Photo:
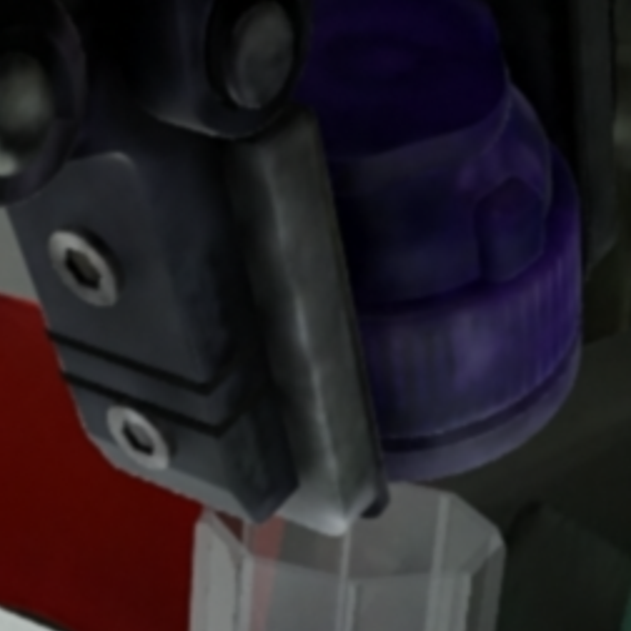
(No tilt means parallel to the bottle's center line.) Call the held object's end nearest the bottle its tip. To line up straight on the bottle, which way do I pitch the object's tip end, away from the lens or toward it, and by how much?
Toward the lens, 26°
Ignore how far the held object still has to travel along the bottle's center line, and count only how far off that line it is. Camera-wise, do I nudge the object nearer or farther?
nearer
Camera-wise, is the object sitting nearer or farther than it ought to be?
farther
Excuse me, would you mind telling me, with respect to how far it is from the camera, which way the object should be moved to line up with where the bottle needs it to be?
Nearer the camera
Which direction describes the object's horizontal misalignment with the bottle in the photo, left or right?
Right
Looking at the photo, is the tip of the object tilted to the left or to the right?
To the right.
